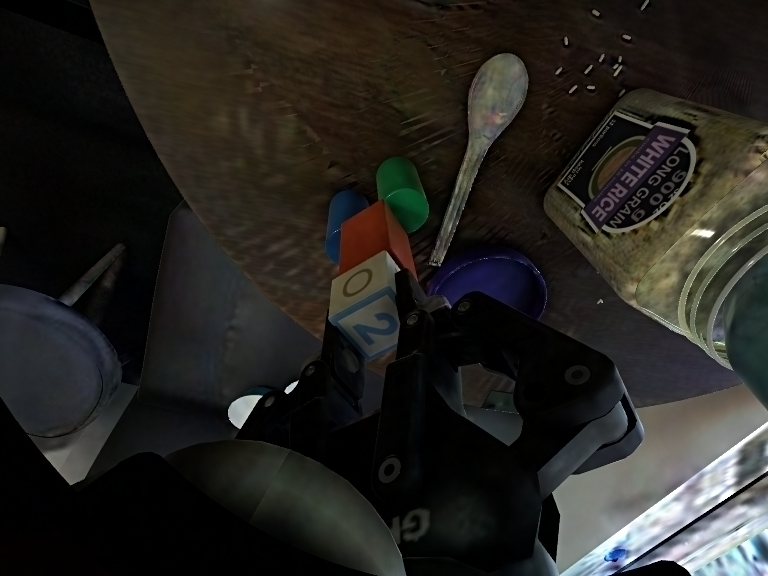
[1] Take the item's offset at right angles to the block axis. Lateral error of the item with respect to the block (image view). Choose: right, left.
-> Left
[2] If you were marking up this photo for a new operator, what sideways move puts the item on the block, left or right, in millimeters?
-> Right, 2.2 mm
